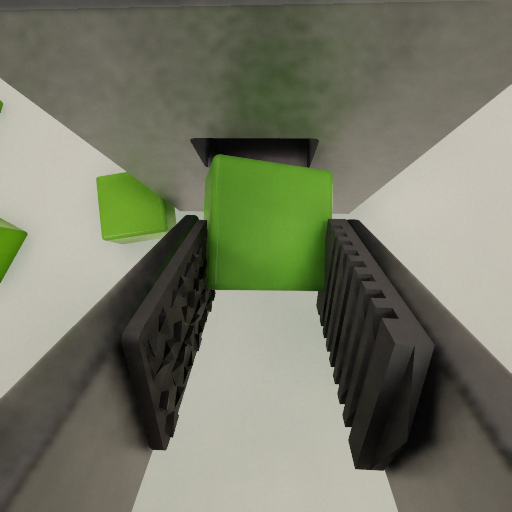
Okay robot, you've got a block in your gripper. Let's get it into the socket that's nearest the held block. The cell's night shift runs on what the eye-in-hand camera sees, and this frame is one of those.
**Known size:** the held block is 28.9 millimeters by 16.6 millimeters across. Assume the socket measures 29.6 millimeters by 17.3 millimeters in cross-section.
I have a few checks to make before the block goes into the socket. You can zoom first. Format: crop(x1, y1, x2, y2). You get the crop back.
crop(100, 110, 410, 420)
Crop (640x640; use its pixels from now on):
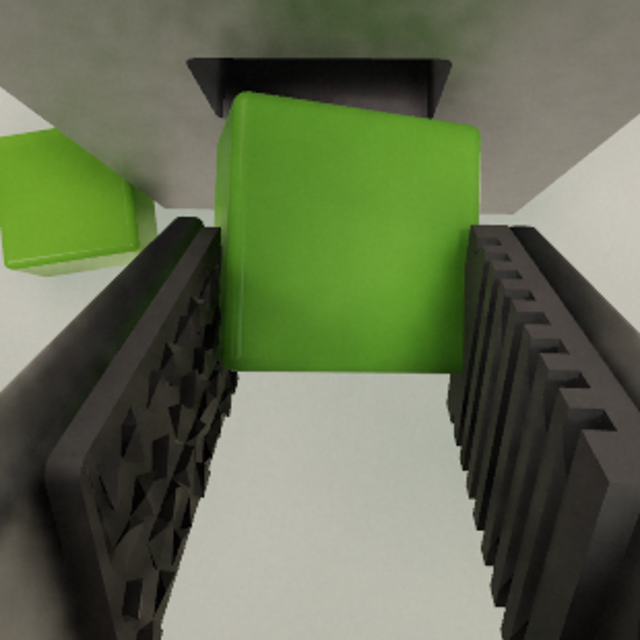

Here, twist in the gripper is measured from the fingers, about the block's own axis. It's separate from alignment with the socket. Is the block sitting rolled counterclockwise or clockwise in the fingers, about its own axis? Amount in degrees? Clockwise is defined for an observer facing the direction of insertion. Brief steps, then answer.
Across its leading end, its midline runs from (224,113) to (450,144)
Square in the fingers, that would run from (226,127) to (463,132)
So it's rolled about 19° clockwise
Final answer: 19° clockwise

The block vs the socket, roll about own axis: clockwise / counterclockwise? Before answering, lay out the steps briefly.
Across its leading end, its midline runs from (224,113) to (450,144)
Matched to the socket, that would run from (226,128) to (464,132)
So it's rolled about 19° clockwise
Final answer: clockwise

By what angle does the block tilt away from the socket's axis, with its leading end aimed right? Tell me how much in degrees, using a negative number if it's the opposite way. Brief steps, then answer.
Leading end at (344,130)
20 mm back along its center line: (338,294)
If it were straight, that would be at (339,294)
The difference has a component of 1.1 px left
At about 8.38 px/mm, that's 1.1 / 8.38 = 0.1 mm
Its rear end leans asin(0.1 / 20) = 0° that way
Final answer: 0

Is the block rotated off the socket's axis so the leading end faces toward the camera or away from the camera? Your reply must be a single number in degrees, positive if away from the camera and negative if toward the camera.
-1

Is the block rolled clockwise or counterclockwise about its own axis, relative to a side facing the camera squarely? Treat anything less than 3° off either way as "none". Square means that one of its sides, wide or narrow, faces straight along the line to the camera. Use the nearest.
clockwise

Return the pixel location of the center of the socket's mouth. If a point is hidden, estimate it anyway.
(321,93)

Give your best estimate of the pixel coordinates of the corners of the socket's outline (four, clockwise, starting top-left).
(182,57), (454,58), (431,121), (218,119)

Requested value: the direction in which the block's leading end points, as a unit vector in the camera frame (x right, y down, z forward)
[0.03, -1.00, 0.05]

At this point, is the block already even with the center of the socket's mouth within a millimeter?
no

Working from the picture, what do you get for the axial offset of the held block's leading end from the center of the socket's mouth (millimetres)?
4.9

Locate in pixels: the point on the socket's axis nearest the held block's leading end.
(319,131)

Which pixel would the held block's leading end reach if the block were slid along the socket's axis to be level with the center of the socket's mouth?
(345,91)
